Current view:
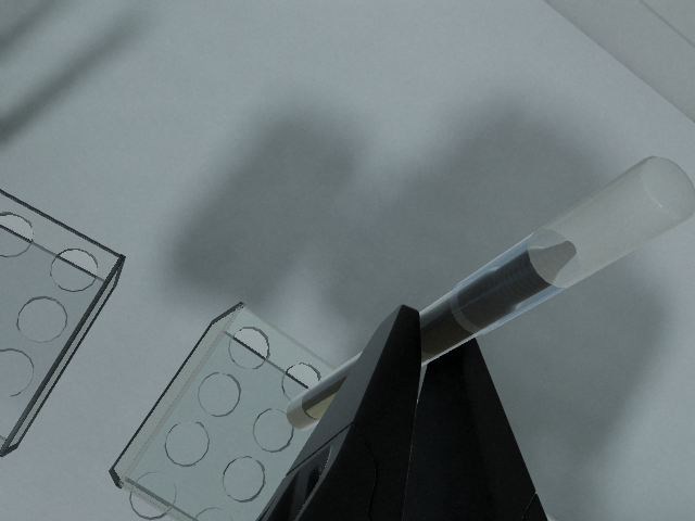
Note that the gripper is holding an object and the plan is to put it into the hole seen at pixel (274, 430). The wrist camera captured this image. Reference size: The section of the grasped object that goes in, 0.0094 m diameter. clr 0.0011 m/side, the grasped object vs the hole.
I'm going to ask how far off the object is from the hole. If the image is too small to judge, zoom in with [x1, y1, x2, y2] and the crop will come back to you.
[200, 381, 340, 521]
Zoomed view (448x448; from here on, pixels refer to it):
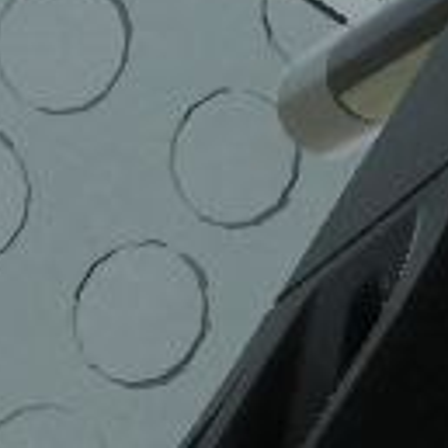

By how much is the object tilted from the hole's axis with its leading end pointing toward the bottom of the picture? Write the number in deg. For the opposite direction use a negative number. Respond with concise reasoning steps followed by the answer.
Leading end at x=320, y=106
20 mm back along its center line: x=411, y=51
If it were straight, that would be at x=390, y=106
The difference has a component of 56.0 px toward the top of the picture
At about 12.67 px/mm, that's 56.0 / 12.67 = 4.4 mm
Its tail end leans asin(4.4 / 20) = 13° that way, so its leading end points toward the bottom of the picture
Final answer: 13

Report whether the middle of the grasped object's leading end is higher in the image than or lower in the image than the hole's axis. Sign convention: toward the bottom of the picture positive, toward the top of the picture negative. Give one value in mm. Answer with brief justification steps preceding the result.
Leading end at x=320, y=106, hole at x=237, y=156
Gap along the axis ≈ 5.4 mm
Pushed straight in, it lands at x=304, y=107
Its miss has a component of 51.8 px toward the top of the picture
Scale that way ≈ 11.42 px/mm
Offset = 51.8 / 11.42 = 4.5 mm
Final answer: -4.5

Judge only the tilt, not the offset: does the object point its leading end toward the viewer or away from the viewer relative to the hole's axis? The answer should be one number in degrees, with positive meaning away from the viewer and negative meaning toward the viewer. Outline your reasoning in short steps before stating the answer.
Leading end at x=320, y=106
20 mm back along its center line: x=411, y=51
If it were straight, that would be at x=390, y=106
The difference has a component of 21.0 px away from the viewer
At about 11.79 px/mm, that's 21.0 / 11.79 = 1.8 mm
Its tail end leans asin(1.8 / 20) = 5° that way, so its leading end points toward the viewer
Final answer: -5

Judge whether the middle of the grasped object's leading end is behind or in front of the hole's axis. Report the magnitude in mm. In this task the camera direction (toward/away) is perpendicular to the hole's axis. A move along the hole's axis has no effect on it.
Behind, 5.9 mm

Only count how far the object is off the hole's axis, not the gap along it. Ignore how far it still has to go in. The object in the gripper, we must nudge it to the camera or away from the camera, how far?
To the camera, 5.9 mm.
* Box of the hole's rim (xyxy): [173, 90, 301, 223]
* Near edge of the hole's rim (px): x=172, y=155
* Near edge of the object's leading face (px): x=269, y=104
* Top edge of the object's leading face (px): x=318, y=53
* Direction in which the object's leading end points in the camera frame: [-0.42, 0.41, 0.81]
